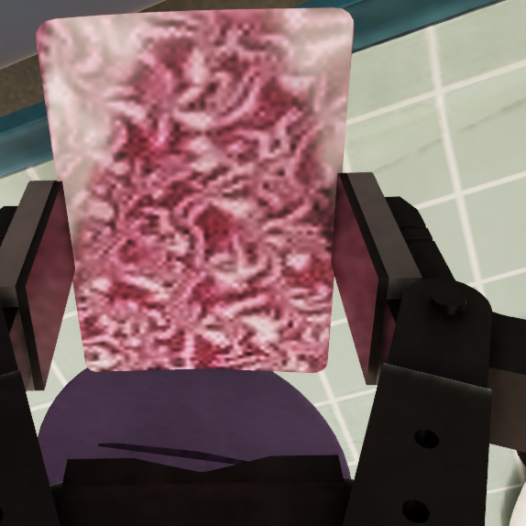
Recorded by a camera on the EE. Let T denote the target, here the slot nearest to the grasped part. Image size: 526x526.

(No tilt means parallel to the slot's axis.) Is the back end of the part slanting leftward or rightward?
It slants leftward.
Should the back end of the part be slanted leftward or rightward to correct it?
It should be slanted rightward.
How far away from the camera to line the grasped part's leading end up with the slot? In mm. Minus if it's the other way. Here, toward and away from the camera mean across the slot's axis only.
15.4
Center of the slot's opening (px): (196, 455)
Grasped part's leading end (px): (206, 370)
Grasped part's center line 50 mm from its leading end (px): (199, 186)
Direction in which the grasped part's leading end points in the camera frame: [0.04, 0.87, 0.49]
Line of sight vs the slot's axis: 39.6°
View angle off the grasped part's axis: 45.1°
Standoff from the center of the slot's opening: 47.3 mm
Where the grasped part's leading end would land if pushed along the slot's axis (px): (175, 498)
